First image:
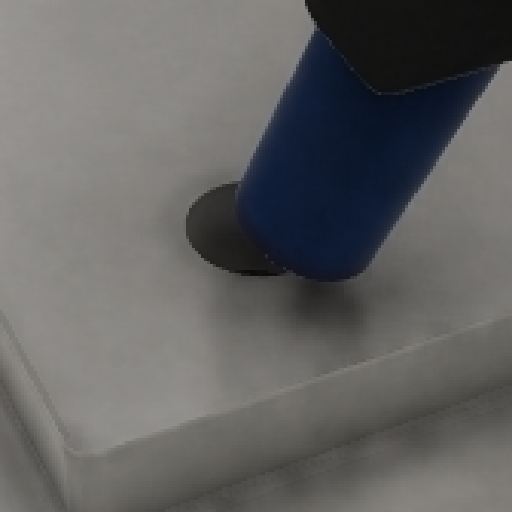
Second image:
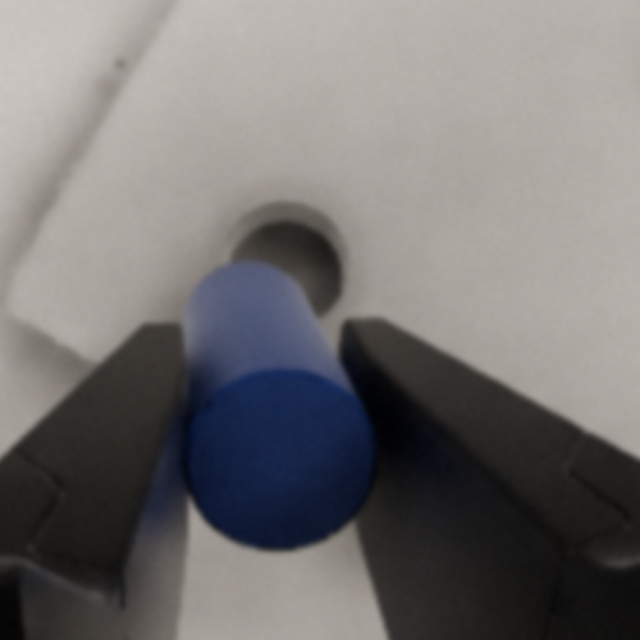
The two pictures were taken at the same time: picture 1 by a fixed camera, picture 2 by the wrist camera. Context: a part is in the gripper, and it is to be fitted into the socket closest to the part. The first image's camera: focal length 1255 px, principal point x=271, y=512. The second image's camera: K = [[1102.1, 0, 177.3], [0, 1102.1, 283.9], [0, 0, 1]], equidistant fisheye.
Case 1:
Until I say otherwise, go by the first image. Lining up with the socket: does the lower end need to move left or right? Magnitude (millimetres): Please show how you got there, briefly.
Lower end at x=304, y=224, socket at x=259, y=225
Gap along the axis ≈ 7.3 mm
Pushed straight in, it lands at x=299, y=278
Its miss has a component of 43.7 px right
Scale that way ≈ 8.91 px/mm
Offset = 43.7 / 8.91 = 4.9 mm
Final answer: 4.9 mm left
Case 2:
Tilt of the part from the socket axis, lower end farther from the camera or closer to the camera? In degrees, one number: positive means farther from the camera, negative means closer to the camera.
6
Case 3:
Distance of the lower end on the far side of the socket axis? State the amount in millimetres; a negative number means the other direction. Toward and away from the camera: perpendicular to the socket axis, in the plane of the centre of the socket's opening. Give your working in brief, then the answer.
Lower end at x=304, y=224, socket at x=259, y=225
Gap along the axis ≈ 7.3 mm
Pushed straight in, it lands at x=299, y=278
Its miss has a component of 49.6 px closer to the camera
Scale that way ≈ 5.85 px/mm
Offset = 49.6 / 5.85 = 8.5 mm
Final answer: -8.5
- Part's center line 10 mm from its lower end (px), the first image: x=343, y=156
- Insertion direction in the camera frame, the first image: [-0.04, 0.62, 0.78]
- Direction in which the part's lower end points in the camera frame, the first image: [-0.37, 0.49, 0.79]
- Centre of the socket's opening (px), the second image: x=284, y=264
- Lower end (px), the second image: x=247, y=322
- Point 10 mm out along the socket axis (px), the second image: x=285, y=251
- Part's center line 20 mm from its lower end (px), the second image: x=258, y=366
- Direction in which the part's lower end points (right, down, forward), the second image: [0.00, -0.20, 0.98]
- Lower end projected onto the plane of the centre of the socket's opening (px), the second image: x=249, y=328
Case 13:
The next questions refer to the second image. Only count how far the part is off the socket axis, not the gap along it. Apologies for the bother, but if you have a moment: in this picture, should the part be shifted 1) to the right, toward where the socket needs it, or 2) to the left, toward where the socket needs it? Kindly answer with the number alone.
1
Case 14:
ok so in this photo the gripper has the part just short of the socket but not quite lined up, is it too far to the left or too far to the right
too far to the left
